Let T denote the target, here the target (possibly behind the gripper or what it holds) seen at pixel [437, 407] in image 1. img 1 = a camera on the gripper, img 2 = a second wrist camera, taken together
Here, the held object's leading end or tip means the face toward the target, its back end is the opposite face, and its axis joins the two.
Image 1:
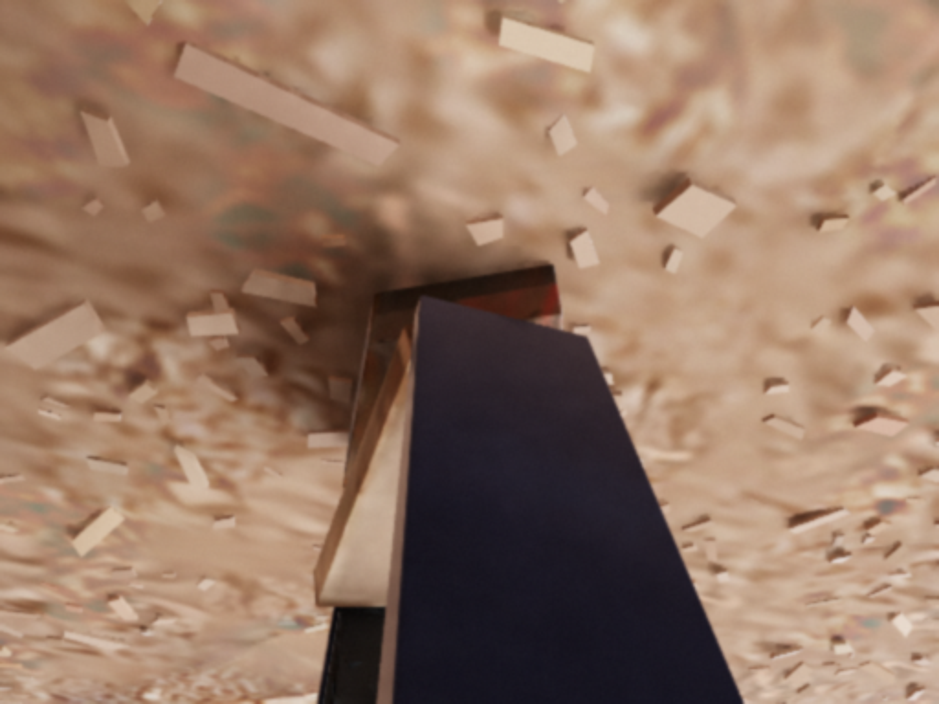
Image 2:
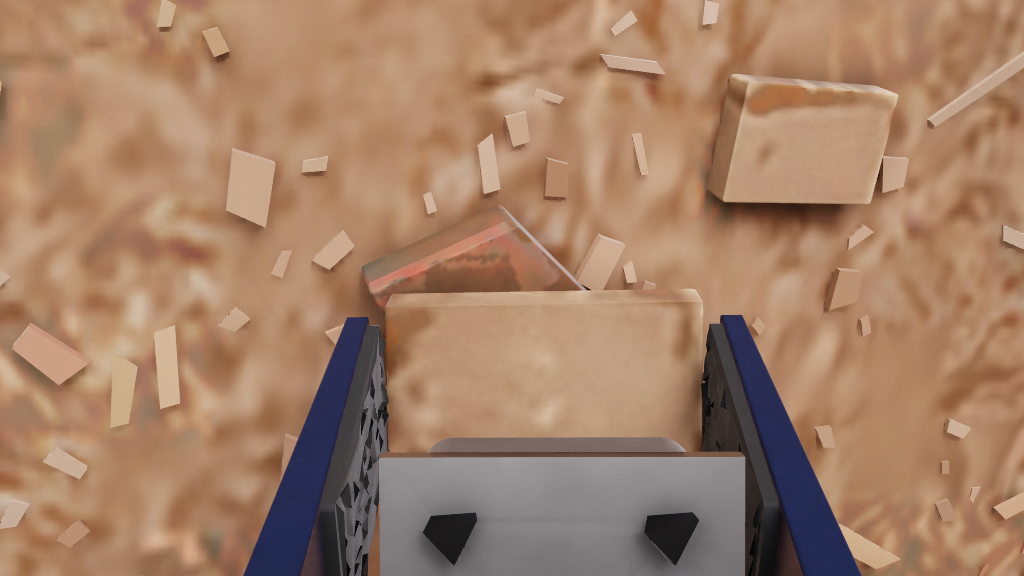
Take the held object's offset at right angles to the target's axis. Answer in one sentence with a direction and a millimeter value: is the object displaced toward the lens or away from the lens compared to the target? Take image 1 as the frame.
It is displaced 0.8 mm toward the lens.
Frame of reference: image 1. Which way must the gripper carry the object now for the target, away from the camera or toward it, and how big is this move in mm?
Away from the camera, 0.8 mm.
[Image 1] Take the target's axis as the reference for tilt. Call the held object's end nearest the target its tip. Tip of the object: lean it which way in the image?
Right
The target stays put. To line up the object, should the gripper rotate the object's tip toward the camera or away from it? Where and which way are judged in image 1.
Rotate the tip 13° toward the camera.
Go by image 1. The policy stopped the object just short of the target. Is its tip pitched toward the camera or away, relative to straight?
Its tip is pitched away from the camera.
